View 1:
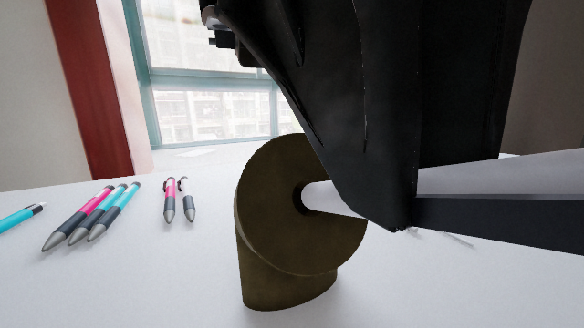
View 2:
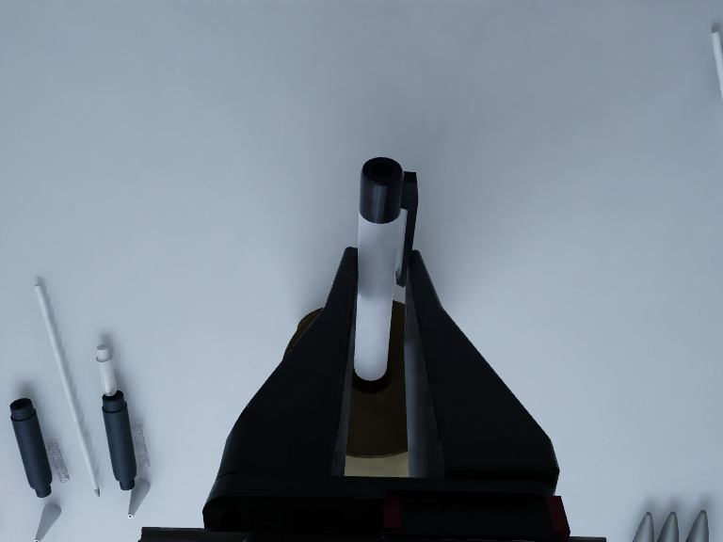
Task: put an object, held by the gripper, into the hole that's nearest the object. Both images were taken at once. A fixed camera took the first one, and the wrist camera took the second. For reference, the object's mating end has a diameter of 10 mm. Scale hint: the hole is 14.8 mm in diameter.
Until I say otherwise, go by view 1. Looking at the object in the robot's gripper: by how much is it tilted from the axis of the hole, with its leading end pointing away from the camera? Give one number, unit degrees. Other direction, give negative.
2
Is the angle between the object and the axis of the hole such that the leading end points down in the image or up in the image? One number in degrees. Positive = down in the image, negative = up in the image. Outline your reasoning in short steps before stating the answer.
Leading end at x=313, y=196
50 mm back along its center line: x=450, y=198
If it were straight, that would be at x=441, y=154
The difference has a component of 44.9 px down in the image
At about 6.75 px/mm, that's 44.9 / 6.75 = 6.7 mm
Its tail end leans asin(6.7 / 50) = 8° that way, so its leading end points up in the image
Final answer: -8
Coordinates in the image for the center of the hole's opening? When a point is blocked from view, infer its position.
x=310, y=197
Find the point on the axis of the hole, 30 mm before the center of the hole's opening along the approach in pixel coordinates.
x=355, y=183
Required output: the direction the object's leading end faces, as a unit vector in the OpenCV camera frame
[-0.32, 0.14, 0.94]
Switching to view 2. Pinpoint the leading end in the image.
x=370, y=367
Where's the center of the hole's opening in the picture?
x=369, y=371
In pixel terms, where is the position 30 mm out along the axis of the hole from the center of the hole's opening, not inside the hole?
x=371, y=322
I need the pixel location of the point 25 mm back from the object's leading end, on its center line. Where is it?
x=373, y=316
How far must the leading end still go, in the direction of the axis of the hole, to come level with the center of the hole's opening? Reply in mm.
3.1 mm
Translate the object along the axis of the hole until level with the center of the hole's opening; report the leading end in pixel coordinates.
x=370, y=372
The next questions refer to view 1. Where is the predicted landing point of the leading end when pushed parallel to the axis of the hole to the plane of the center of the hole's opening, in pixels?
x=309, y=197
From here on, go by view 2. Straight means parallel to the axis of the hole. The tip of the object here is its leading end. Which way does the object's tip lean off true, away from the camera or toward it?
Toward
